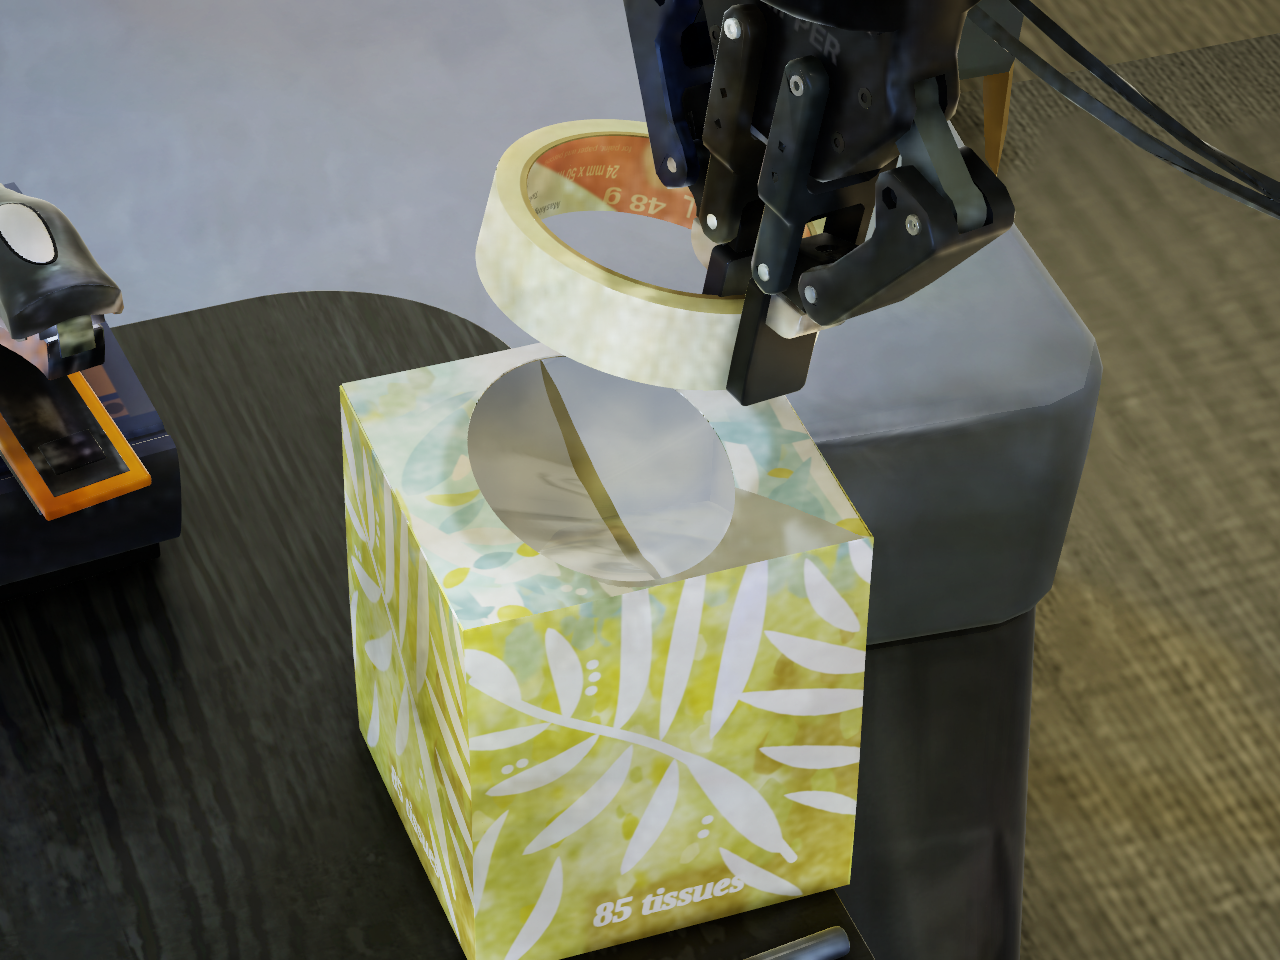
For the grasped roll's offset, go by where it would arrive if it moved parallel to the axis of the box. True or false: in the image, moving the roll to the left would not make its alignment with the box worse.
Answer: True
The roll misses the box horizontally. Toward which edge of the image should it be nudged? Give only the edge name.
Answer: left
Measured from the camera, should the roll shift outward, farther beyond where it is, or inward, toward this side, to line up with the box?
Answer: Inward
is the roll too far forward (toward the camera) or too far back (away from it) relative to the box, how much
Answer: too far back, 24 mm
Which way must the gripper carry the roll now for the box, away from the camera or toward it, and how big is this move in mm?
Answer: Toward the camera, 24 mm.
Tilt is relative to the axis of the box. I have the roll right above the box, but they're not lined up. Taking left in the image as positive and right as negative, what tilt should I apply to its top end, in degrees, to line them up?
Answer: 14°
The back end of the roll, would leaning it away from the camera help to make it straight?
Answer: No
